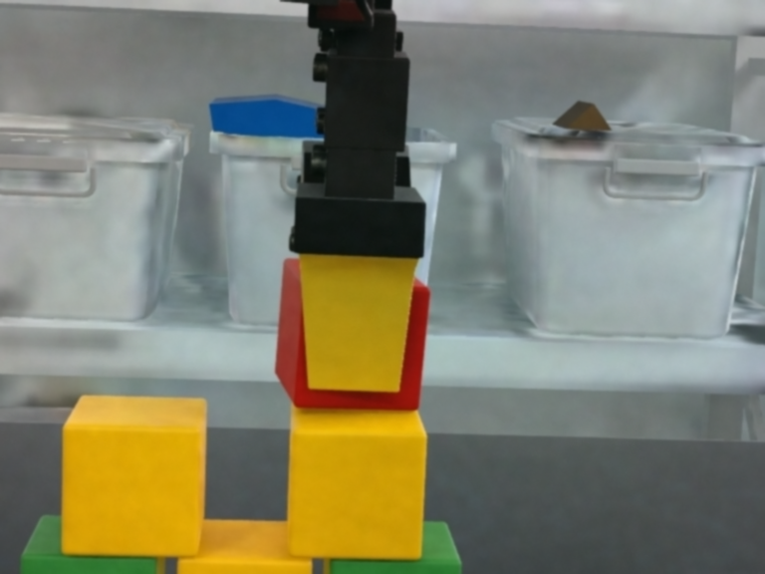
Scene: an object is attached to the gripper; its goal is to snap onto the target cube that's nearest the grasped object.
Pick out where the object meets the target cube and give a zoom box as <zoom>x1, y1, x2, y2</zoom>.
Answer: <zoom>240, 254, 560, 574</zoom>
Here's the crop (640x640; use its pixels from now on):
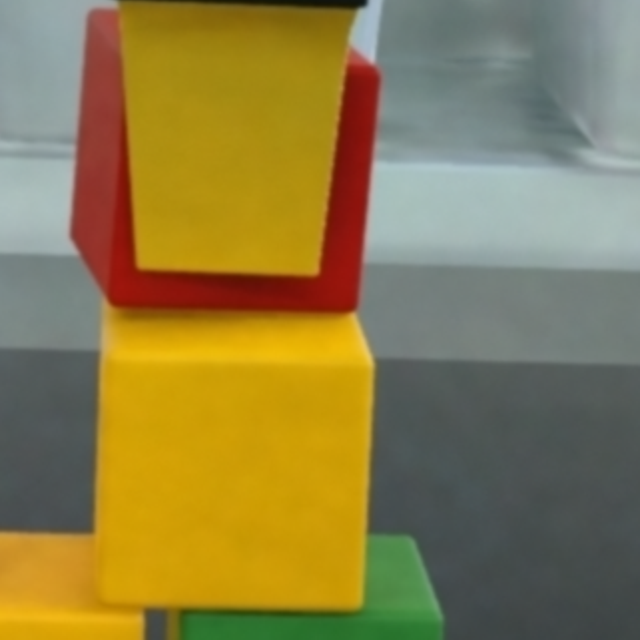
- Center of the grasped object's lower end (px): x=209, y=277
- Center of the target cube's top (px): x=233, y=322
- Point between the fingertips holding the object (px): x=223, y=232
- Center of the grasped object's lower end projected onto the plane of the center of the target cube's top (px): x=208, y=291
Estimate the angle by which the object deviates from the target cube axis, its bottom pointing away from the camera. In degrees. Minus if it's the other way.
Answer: 3
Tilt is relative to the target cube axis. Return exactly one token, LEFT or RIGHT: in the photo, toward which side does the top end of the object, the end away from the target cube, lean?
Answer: RIGHT
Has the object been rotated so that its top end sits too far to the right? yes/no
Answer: yes
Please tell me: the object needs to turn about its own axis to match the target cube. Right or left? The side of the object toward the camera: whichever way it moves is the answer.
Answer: Left
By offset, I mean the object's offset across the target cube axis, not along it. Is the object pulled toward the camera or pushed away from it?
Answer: pushed
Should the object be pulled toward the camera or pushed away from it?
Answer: pulled
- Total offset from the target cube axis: 15.8 mm
